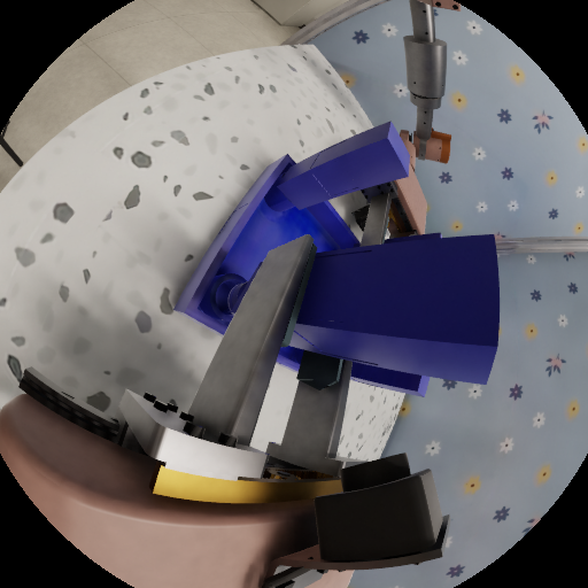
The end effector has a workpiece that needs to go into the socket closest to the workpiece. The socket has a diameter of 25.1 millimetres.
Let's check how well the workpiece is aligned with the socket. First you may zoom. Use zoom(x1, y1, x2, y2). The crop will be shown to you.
zoom(180, 210, 350, 380)
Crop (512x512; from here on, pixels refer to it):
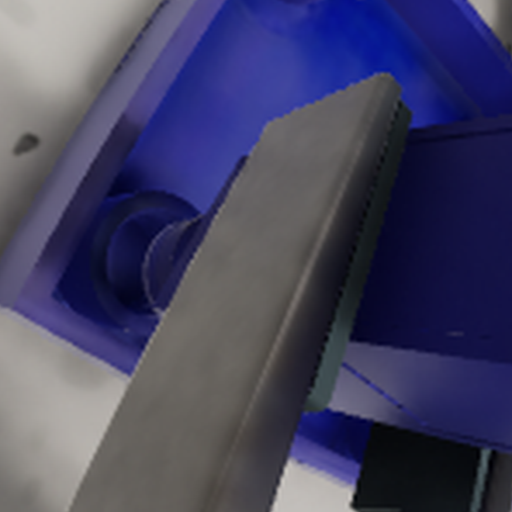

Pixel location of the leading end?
(186, 272)

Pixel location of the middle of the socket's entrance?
(157, 263)

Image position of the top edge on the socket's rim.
(159, 207)

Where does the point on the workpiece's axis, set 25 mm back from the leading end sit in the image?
(257, 278)

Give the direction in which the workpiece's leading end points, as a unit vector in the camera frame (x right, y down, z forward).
[-0.67, -0.01, 0.74]

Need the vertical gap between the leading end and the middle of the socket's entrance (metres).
0.0182

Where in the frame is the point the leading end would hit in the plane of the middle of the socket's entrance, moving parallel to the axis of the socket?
(146, 270)

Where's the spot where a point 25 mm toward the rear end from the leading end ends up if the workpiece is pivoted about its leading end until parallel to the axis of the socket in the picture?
(258, 276)

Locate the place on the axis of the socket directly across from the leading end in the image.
(197, 264)

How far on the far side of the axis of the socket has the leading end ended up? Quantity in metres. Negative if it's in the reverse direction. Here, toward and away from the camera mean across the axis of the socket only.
-0.0026

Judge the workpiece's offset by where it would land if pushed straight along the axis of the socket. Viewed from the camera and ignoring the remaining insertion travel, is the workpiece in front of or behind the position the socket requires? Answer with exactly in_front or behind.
in_front

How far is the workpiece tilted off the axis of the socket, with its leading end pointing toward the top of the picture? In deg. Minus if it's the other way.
+0.7

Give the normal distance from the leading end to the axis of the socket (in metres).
0.0032
